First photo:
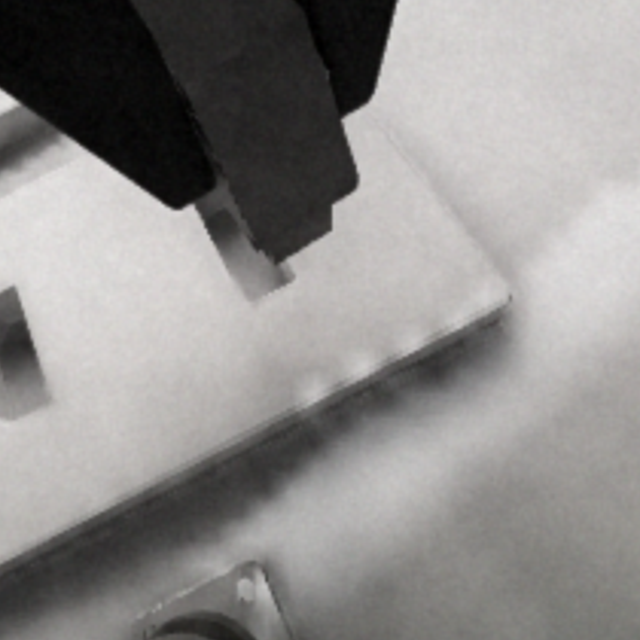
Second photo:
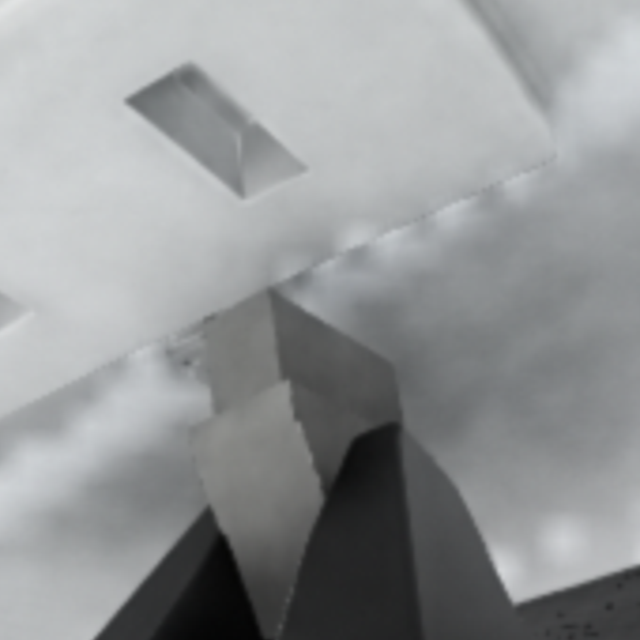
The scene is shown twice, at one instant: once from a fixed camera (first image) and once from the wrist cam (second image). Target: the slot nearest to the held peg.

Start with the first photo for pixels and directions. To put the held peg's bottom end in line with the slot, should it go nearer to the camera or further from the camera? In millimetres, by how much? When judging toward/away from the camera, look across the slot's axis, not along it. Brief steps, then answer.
The first photo: leading end at (252, 180), slot at (238, 233)
The second photo: leading end at (303, 344), slot at (220, 137)
Let g be the gap along the axis, d the offset away from the first photo's camera, and s the offset to the right in the first photo
s ≈ 3.5 mm
In the first photo it looks 4.7 mm out along the axis: 0.42 g + 0.9 d - 0.04 s = 4.7
In the second photo it looks 18.2 mm out along the axis: 0.74 g - 0.63 d - 0.23 s = 18.2
Solving: g = 21.7 mm, d = -4.7 mm
Final answer: Further, 4.7 mm
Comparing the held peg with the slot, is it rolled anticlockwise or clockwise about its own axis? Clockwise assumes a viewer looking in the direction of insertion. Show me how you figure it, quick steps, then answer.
Across its leading end, its midline runs from (225, 197) to (280, 162)
Matched to the slot, that would run from (223, 195) to (281, 164)
So it's rolled about 5° anticlockwise
Final answer: Anticlockwise
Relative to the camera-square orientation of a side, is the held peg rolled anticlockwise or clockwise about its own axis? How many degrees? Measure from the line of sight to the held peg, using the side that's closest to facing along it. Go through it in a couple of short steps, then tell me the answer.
Across its leading end, its midline runs from (225, 197) to (280, 162)
Square to the camera, that would run from (221, 188) to (284, 171)
So it's rolled about 19° anticlockwise
Final answer: Anticlockwise, 19°
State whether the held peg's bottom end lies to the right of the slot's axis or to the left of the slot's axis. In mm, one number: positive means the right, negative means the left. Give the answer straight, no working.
3.5
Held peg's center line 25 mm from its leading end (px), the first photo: (208, 9)
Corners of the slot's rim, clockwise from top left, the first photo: (186, 192), (232, 168), (297, 279), (246, 305)
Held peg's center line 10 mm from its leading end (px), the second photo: (319, 448)
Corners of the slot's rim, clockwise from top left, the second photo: (122, 101), (191, 61), (309, 171), (246, 203)
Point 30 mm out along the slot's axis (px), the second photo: (253, 417)
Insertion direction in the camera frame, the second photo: [-0.13, -0.91, 0.40]
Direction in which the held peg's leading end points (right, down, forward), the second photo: [-0.14, -0.92, 0.38]
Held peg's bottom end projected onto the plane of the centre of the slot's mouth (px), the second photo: (274, 154)
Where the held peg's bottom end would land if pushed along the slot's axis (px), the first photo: (273, 256)
